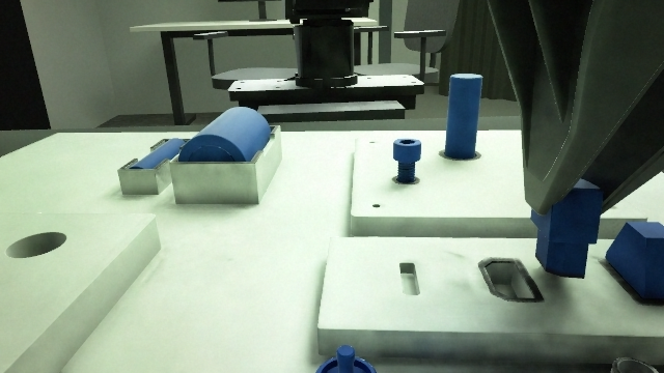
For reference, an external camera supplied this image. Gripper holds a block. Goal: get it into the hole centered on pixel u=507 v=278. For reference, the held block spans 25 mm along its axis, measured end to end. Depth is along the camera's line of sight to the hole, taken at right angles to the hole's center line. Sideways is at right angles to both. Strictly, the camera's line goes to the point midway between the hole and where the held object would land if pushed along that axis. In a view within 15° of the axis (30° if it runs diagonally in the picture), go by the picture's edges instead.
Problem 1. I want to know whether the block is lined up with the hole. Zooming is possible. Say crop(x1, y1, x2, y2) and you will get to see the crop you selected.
crop(380, 113, 640, 373)
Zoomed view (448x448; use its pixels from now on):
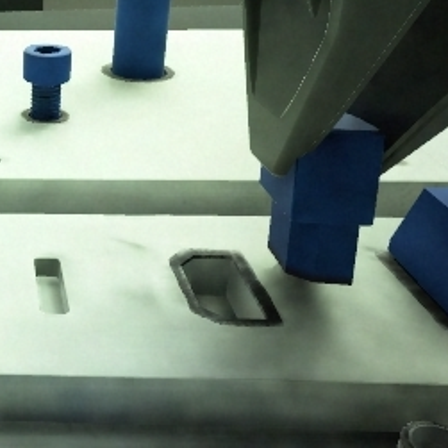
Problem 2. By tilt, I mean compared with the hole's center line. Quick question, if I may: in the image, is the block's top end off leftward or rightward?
It is off 3° leftward.
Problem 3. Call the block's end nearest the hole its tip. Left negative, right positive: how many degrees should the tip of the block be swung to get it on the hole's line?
-3°
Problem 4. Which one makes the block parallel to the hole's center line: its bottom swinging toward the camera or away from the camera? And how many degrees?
9° away
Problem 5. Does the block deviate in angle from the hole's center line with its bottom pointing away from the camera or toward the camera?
Toward
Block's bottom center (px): [304, 261]
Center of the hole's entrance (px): [219, 284]
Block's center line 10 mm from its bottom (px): [311, 204]
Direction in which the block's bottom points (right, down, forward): [0.00, 0.98, 0.22]
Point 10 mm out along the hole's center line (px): [226, 233]
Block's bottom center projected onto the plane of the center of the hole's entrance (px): [299, 285]
